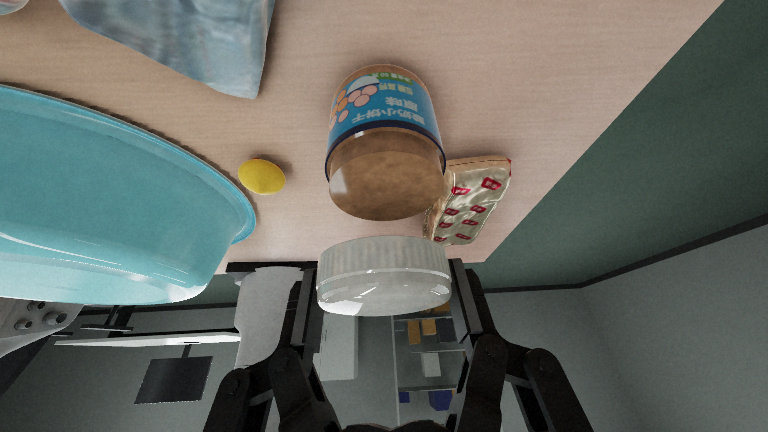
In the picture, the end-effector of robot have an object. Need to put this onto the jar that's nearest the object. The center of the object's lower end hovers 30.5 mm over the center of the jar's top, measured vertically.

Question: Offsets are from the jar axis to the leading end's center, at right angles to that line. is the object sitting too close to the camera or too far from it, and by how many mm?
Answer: too far from the camera, 22 mm

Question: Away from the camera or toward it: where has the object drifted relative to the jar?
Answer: Away from it

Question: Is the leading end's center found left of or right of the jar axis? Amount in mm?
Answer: 4 mm left

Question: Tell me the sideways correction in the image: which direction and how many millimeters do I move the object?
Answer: Right, 4 mm

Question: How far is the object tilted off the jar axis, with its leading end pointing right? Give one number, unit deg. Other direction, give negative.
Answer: -1

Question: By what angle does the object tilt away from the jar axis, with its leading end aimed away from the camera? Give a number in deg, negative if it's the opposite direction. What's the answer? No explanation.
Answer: -1

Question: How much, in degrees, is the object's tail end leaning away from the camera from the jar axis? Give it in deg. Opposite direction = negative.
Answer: 1

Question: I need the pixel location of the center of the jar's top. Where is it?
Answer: [386, 193]

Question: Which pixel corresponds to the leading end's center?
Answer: [382, 261]

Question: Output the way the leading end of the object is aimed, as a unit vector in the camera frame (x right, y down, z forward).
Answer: [-0.06, -0.87, 0.49]

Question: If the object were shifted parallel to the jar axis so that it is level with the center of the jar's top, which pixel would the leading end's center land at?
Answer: [380, 214]

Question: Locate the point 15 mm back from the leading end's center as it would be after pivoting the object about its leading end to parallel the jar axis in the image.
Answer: [384, 288]

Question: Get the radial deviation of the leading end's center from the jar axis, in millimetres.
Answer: 22
